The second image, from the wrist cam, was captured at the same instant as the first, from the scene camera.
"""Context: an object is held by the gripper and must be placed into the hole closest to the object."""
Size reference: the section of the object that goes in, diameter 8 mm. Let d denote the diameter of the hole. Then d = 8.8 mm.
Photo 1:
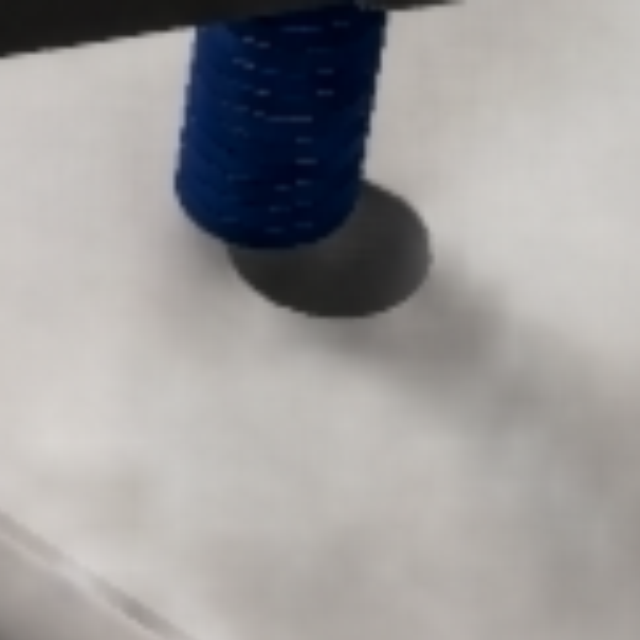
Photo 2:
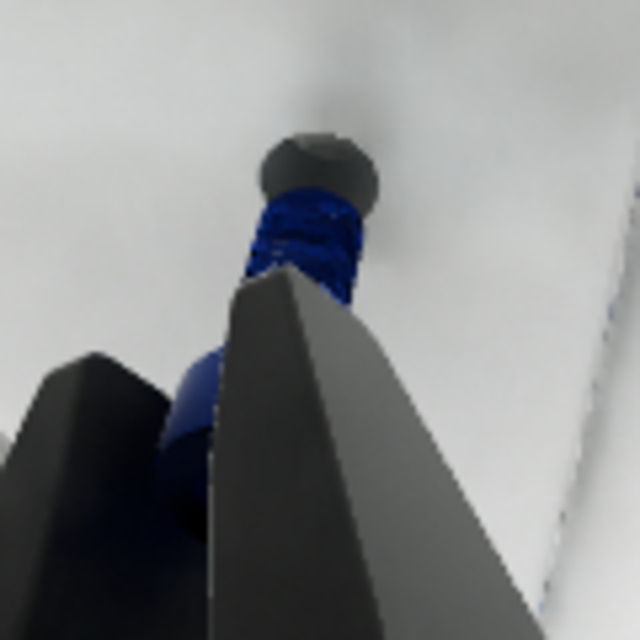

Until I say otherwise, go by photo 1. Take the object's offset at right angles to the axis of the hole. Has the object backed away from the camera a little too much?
Yes
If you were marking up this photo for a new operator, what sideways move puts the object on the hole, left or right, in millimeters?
Right, 3 mm
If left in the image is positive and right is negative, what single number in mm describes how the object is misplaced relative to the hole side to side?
+3 mm
